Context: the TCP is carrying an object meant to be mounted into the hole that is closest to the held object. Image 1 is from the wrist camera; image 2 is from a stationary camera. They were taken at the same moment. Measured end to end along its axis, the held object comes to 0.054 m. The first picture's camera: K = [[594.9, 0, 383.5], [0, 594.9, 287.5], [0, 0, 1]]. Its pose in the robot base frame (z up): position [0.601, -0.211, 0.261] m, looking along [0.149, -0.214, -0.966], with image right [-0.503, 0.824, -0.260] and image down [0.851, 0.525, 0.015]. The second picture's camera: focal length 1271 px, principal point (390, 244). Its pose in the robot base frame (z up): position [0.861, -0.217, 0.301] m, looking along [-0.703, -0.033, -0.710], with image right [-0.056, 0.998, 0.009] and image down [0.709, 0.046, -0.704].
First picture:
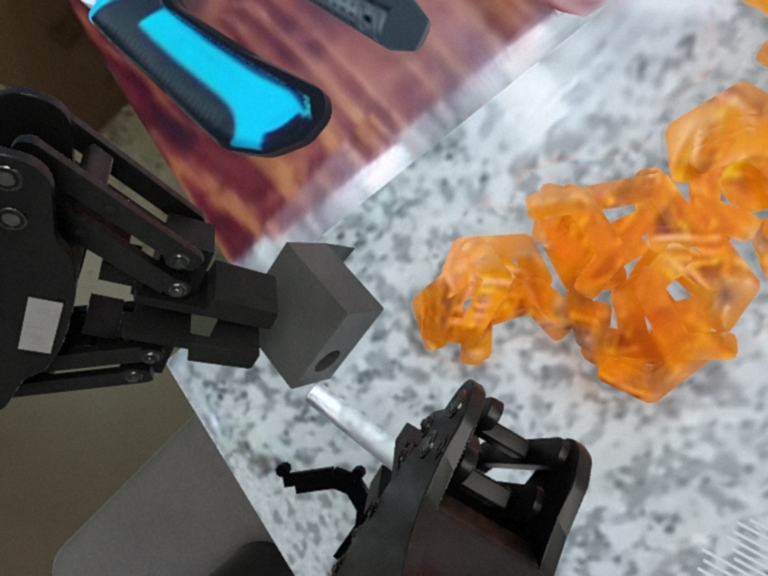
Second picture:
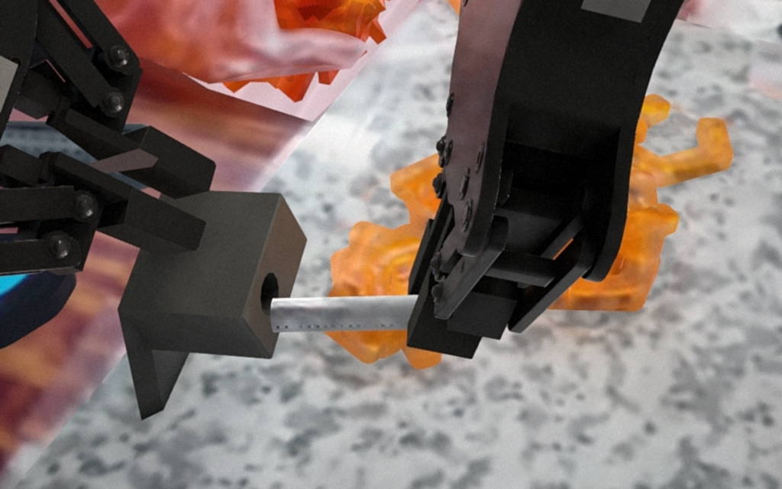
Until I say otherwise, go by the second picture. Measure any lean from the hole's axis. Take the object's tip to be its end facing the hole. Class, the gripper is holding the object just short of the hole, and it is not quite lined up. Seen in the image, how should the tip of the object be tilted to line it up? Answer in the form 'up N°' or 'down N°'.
up 5°
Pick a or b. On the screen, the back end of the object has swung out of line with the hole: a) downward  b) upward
b
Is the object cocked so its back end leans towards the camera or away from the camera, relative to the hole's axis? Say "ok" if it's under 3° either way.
Away
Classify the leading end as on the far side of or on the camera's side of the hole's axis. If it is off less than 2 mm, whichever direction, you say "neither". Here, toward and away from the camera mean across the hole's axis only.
Camera's side
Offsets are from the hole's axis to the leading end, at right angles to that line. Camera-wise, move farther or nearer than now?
Farther
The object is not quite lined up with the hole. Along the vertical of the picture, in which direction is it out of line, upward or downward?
Downward
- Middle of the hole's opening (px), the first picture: (327, 361)
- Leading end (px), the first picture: (314, 392)
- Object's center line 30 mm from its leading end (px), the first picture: (387, 450)
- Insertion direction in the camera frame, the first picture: [-0.62, -0.68, 0.38]
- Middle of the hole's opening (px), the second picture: (269, 294)
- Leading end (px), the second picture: (274, 315)
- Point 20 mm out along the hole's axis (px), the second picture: (348, 299)
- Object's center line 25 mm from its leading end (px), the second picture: (382, 313)
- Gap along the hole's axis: 5 mm
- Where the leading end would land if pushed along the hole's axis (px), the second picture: (253, 314)
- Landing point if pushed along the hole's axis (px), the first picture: (304, 380)
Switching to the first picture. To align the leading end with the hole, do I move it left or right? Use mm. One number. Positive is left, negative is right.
-10
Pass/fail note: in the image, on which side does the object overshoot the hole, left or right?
Left
